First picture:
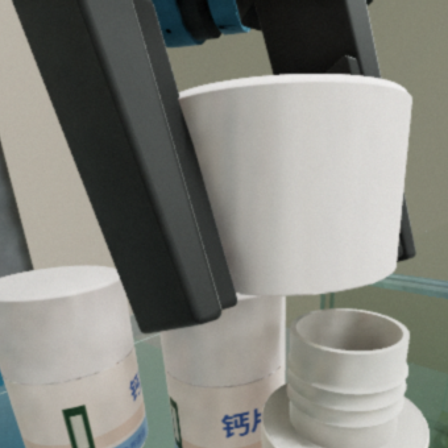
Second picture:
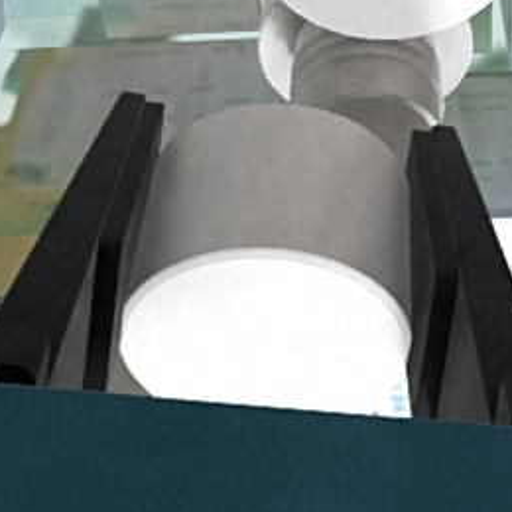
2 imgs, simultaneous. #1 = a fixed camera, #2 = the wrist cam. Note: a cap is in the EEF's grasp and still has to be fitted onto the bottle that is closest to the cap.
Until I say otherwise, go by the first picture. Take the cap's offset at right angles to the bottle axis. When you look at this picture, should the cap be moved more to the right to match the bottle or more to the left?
right
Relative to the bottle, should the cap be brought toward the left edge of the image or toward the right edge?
It should be brought toward the right edge.
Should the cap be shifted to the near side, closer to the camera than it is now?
No
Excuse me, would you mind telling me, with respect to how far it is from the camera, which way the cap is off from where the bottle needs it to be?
Too near the camera
